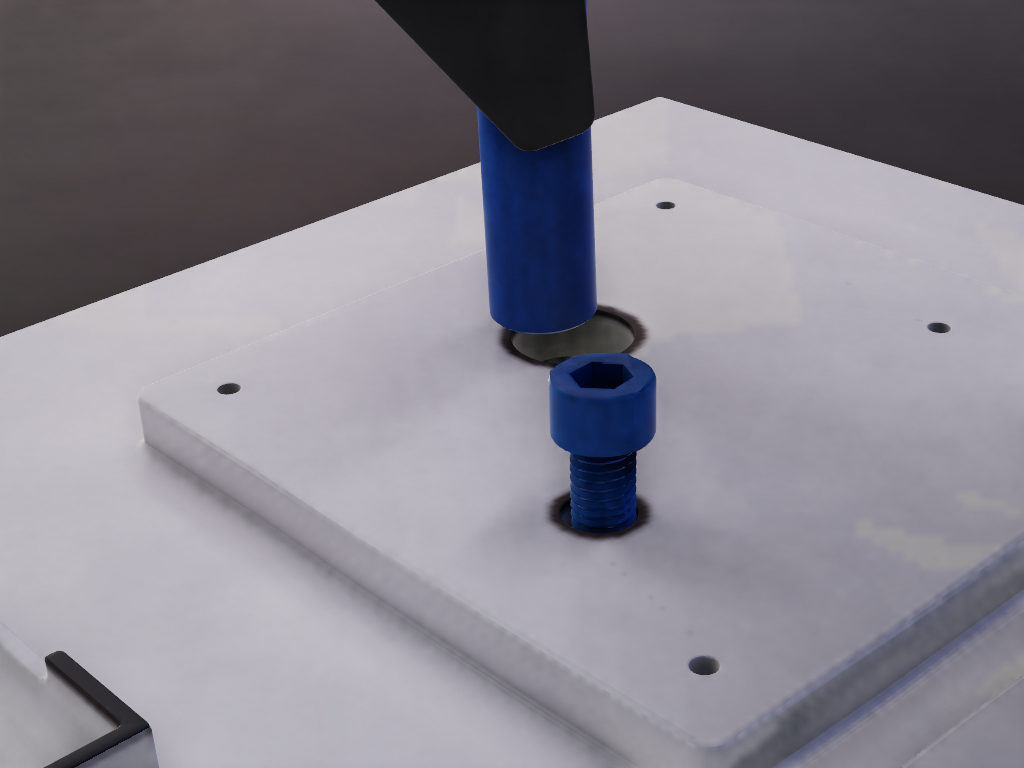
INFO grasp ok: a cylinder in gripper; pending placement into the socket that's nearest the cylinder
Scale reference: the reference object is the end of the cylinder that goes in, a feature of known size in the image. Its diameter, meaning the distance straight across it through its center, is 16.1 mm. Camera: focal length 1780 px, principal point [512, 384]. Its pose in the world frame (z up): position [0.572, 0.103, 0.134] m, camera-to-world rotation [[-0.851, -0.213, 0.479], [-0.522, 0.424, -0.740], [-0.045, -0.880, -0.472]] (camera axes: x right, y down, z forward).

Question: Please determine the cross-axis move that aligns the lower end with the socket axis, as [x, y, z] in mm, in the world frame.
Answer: [-4.2, -1.2, 0.0]
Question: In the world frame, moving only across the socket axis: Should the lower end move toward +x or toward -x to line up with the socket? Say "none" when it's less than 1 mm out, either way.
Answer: -x
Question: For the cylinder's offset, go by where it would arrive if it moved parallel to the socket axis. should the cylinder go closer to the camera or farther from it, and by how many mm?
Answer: closer to the camera, 1.1 mm
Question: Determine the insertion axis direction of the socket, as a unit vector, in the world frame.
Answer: [0.00, 0.00, -1.00]
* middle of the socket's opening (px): [572, 334]
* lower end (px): [543, 312]
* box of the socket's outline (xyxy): [512, 308, 633, 363]
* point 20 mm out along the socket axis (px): [568, 209]
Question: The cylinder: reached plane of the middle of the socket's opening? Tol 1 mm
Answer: no
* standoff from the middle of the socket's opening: 3.3 mm
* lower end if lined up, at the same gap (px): [572, 314]
